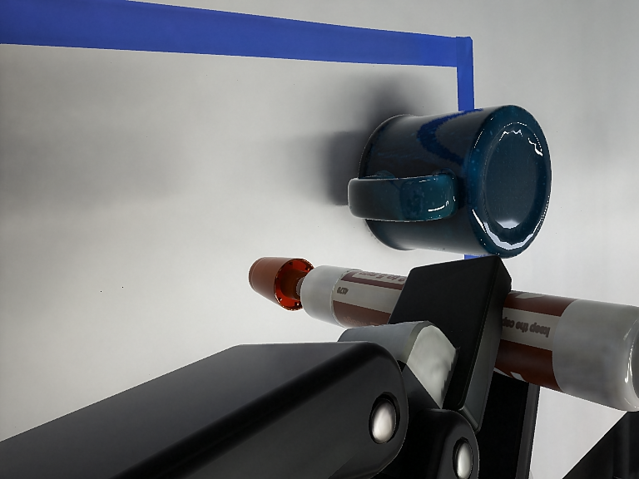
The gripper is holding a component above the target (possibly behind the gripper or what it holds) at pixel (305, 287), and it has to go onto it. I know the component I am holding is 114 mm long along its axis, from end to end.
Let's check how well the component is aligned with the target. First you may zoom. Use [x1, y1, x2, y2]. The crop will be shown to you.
[210, 230, 380, 400]
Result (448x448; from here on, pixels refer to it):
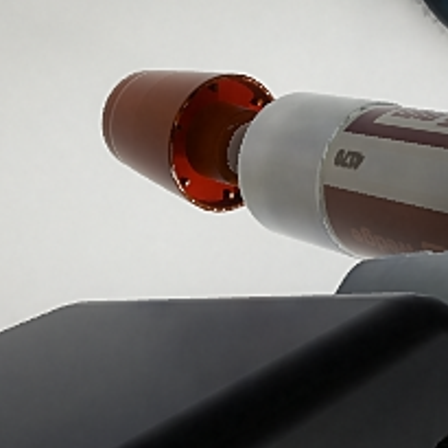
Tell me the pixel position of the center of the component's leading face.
(297, 163)
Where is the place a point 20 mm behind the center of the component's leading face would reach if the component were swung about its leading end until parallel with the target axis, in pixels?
(406, 195)
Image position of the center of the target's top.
(252, 150)
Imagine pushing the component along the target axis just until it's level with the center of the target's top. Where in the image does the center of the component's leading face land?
(249, 149)
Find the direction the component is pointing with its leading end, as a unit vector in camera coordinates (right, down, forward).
[-0.57, -0.03, 0.82]
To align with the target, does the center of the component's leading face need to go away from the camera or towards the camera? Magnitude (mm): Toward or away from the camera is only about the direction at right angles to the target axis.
0 mm
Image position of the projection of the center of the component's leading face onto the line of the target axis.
(299, 163)
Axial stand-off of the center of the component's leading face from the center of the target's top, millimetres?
10 mm
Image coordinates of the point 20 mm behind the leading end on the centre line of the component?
(400, 185)
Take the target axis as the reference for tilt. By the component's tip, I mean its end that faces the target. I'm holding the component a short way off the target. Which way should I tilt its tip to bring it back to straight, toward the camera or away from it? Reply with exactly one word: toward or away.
toward
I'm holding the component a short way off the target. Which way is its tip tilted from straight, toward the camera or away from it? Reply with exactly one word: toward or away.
away
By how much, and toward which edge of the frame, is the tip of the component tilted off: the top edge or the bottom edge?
2° toward the bottom edge
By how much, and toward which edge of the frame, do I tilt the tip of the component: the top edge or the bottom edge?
2° toward the top edge
